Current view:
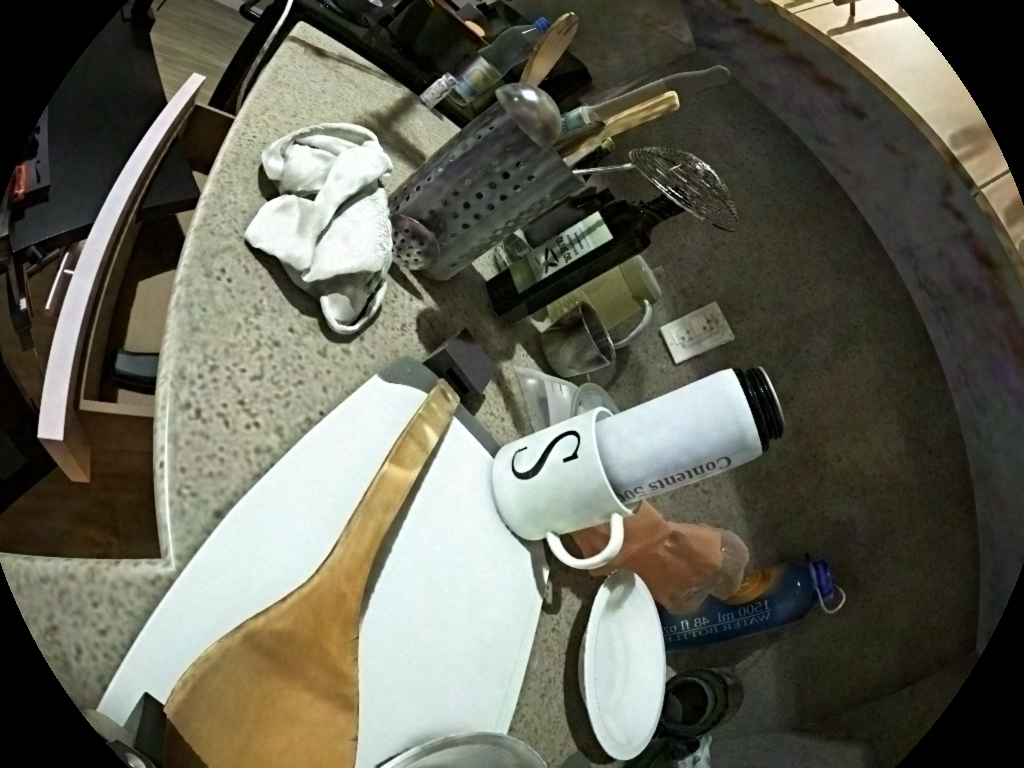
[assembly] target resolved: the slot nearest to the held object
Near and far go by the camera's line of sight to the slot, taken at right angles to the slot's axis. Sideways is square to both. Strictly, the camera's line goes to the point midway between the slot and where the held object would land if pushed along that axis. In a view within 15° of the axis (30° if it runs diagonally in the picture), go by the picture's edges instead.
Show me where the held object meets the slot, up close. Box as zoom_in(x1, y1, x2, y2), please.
zoom_in(350, 330, 480, 460)
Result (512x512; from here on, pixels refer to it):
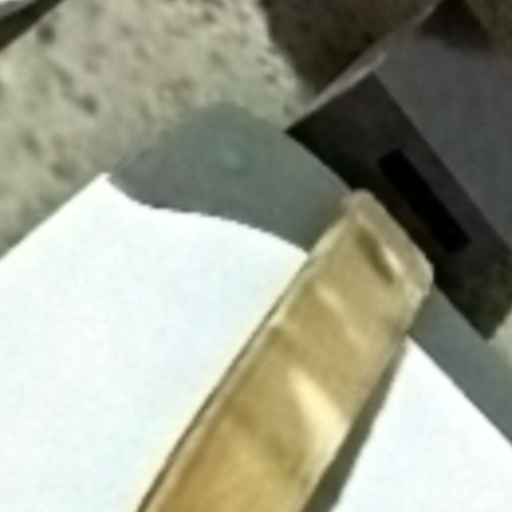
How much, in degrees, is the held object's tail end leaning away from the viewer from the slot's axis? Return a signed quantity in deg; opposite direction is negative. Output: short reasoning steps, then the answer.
If it were straight, the held object would be seen about 40° from end-on
It's seen about 26° from end-on
Its tail end leans 40 - 26 = 14° toward the viewer, so its leading end points away from the viewer
Answer: -14
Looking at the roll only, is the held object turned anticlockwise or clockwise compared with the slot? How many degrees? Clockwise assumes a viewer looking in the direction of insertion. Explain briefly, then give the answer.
Across its leading end, its midline runs from [357, 193] to [425, 274]
Matched to the slot, that would run from [359, 192] to [423, 275]
So it's rolled about 2° anticlockwise
Answer: 2° anticlockwise
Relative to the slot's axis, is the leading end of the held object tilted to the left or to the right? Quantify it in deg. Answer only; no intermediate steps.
3° left
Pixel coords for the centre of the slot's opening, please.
[424, 202]
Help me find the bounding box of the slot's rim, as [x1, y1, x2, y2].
[374, 146, 473, 256]
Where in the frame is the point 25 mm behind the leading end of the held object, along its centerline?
[362, 282]
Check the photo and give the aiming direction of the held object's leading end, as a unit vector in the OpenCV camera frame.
[0.07, -0.36, 0.93]
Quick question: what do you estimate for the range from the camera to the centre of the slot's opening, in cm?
31.6 cm
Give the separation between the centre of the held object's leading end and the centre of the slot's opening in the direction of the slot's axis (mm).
12.8
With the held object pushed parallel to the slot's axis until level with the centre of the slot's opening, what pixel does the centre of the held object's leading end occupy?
[415, 204]
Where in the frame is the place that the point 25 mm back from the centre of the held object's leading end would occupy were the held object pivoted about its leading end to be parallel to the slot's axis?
[340, 299]
